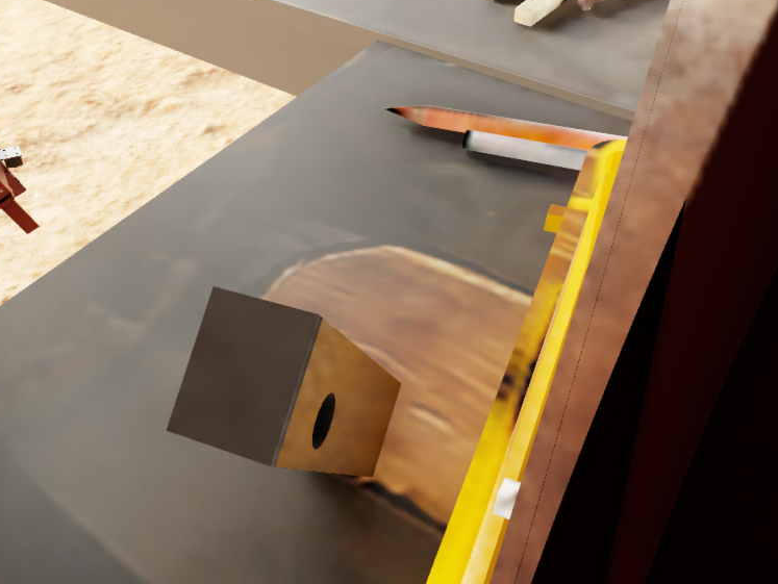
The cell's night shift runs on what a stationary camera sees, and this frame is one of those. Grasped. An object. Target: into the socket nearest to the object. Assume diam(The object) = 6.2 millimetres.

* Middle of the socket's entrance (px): [323, 421]
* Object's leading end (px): [497, 494]
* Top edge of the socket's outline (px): [332, 392]
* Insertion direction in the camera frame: [-0.91, -0.27, 0.33]
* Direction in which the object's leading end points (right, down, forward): [-0.91, -0.31, 0.28]
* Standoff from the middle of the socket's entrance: 3.03 cm
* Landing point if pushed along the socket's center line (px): [324, 438]
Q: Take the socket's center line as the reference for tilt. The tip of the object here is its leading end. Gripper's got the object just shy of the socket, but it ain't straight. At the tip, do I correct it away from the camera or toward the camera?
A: Away
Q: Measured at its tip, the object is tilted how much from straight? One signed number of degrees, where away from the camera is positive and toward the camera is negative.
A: -3°
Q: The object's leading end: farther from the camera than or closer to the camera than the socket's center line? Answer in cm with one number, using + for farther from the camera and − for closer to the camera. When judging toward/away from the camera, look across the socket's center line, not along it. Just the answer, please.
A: 0.40
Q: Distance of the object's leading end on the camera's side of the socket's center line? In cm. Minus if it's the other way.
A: -0.40
